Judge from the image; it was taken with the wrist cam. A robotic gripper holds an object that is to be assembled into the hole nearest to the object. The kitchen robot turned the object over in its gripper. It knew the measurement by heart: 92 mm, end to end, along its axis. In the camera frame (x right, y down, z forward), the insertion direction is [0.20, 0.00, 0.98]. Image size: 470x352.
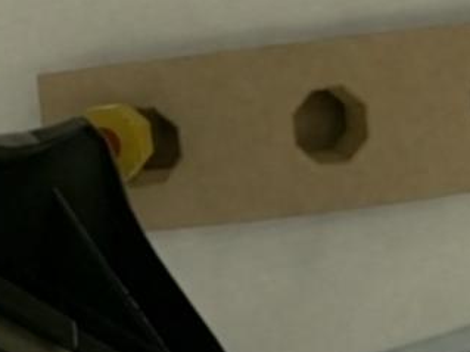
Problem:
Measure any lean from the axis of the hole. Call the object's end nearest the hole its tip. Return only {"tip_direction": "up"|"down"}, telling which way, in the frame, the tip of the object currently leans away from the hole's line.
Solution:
{"tip_direction": "up"}
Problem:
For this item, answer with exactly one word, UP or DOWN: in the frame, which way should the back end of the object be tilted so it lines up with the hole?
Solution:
UP
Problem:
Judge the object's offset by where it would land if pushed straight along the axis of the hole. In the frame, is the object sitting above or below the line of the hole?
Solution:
Above
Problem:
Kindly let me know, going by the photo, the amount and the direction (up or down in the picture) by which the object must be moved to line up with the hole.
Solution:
Down, 5 mm
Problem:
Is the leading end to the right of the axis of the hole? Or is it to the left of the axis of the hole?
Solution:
Left
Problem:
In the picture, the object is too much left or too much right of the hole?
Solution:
Too much left
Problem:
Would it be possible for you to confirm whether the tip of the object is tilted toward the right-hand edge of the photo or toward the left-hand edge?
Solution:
It is tilted toward the right-hand edge.
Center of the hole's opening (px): [142, 147]
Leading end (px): [134, 132]
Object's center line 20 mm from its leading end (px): [114, 141]
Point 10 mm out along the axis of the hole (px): [138, 150]
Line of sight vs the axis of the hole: 9.0°
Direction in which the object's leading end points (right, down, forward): [0.35, -0.07, 0.93]
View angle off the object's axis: 19.1°
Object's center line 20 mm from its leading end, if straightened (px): [125, 137]
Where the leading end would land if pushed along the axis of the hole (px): [136, 132]
